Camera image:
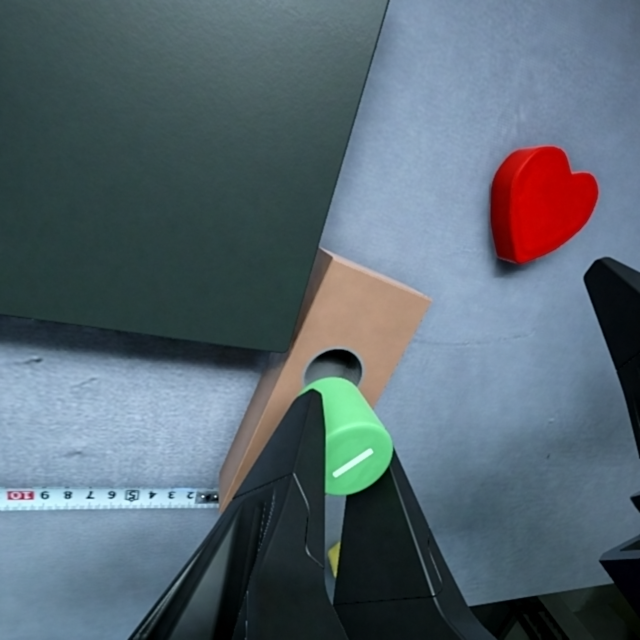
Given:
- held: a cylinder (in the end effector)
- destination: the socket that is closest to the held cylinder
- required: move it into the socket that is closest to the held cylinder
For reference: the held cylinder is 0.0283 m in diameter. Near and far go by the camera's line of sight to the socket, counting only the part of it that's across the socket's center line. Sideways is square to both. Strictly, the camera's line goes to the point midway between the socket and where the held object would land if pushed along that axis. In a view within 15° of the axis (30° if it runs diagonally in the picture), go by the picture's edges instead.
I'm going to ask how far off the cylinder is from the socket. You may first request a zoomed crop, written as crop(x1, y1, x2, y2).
crop(230, 280, 430, 480)
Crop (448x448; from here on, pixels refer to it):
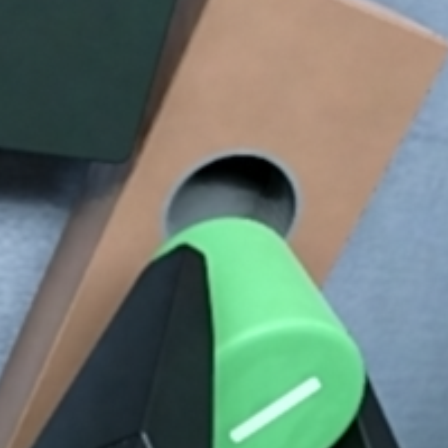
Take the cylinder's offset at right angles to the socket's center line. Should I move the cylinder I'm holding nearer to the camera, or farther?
I should move it farther.
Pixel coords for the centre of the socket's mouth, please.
(232, 215)
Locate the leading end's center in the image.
(215, 286)
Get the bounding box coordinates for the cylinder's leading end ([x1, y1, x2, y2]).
[133, 214, 291, 354]
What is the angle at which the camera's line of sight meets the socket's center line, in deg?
36
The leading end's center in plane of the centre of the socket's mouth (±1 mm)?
no
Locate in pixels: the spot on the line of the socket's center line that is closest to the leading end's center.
(282, 302)
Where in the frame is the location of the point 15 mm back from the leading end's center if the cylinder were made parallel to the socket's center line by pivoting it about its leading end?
(241, 345)
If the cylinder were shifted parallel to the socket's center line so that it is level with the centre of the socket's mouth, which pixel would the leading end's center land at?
(175, 199)
